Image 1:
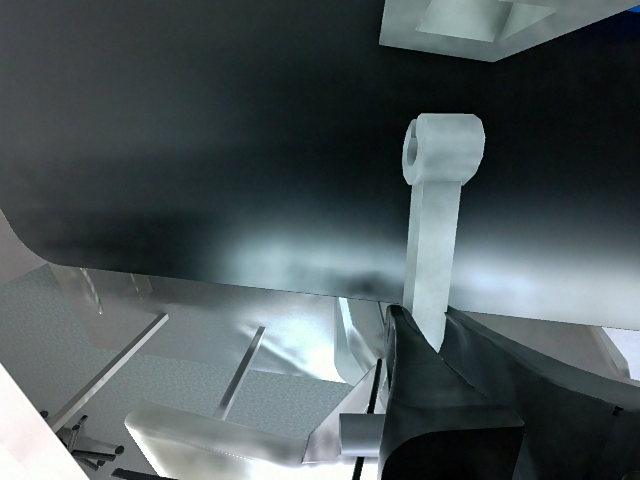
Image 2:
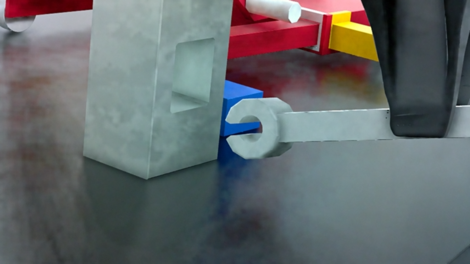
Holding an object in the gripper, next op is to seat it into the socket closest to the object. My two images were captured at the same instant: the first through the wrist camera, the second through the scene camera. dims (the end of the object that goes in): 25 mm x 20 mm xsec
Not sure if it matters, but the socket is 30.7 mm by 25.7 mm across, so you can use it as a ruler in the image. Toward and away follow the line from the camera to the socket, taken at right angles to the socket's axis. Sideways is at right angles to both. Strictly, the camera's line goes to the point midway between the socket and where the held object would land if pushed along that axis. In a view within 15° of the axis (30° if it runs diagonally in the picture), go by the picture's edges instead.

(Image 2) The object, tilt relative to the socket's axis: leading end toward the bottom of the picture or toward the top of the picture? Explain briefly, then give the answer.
Leading end at (236, 128)
50 mm back along its center line: (344, 125)
If it were straight, that would be at (332, 160)
The difference has a component of 36.7 px toward the top of the picture
At about 2.48 px/mm, that's 36.7 / 2.48 = 14.8 mm
Its tail end leans asin(14.8 / 50) = 17° that way, so its leading end points toward the bottom of the picture
So: down

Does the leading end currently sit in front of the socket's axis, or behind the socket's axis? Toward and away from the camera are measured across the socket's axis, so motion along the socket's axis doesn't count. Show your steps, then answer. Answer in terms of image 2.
Image 2: leading end at (236, 128), socket at (192, 75)
Image 1: leading end at (441, 116), socket at (472, 22)
Let g be the gap along the axis, d the offset away from image 2's camera, and s the offset downward in image 2
s ≈ 16.4 mm
In image 2 it looks 24.1 mm out along the axis: 0.79 g + 0.62 d - 0.01 s = 24.1
In image 1 it looks 0.4 mm across the axis (right is positive): 0.85 d - 0.53 s = 0.4
Solving: g = 22.3 mm, d = 10.7 mm
So: behind

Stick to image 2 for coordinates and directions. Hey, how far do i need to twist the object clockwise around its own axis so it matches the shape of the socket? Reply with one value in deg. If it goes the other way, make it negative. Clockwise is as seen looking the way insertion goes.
-8

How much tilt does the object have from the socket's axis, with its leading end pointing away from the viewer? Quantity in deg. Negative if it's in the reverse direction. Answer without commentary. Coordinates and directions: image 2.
-5
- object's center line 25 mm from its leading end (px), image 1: (435, 186)
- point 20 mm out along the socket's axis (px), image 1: (444, 106)
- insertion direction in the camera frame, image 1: [0.15, -0.88, -0.46]
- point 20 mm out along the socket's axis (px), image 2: (228, 85)
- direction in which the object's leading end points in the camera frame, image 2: [-0.88, 0.03, 0.48]
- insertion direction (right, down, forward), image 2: [-0.78, -0.25, 0.58]
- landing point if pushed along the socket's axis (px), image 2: (196, 115)
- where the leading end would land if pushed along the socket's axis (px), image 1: (467, 41)

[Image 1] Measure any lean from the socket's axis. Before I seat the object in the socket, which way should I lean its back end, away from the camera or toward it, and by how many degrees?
Away from the camera, by 12 degrees.

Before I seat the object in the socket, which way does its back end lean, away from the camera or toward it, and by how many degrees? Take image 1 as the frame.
Toward the camera, by 12 degrees.
